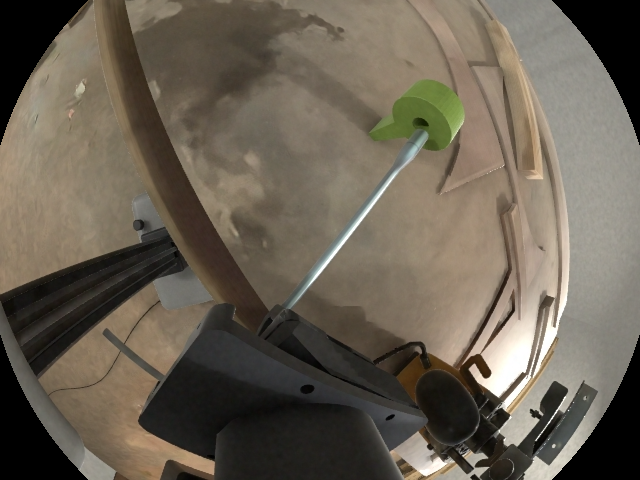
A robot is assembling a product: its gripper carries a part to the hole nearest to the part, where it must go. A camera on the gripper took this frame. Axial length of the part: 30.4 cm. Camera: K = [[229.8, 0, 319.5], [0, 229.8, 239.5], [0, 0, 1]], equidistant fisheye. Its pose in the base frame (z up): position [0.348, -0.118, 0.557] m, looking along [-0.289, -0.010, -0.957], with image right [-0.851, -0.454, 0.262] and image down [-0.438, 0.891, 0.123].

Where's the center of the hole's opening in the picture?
[420, 125]
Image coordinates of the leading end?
[421, 134]
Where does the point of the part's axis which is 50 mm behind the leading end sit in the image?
[393, 170]
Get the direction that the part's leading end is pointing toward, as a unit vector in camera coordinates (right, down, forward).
[0.63, -0.77, 0.09]
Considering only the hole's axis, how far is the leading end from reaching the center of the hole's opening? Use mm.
12.2 mm
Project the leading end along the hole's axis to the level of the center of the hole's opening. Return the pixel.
[427, 127]
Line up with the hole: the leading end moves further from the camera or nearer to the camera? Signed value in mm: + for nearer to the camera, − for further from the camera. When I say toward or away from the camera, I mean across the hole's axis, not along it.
-3.9
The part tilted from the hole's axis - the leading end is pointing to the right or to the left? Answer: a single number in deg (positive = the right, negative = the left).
-0.3
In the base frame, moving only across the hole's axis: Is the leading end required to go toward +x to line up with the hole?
yes
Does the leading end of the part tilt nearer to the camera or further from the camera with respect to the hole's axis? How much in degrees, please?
further, 1.0°
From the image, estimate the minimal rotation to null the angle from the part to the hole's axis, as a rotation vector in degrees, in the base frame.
[-1, 0, 0]
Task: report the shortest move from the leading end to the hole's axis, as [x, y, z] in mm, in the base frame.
[4.4, -1.0, -5.6]
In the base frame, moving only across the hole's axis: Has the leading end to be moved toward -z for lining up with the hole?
yes
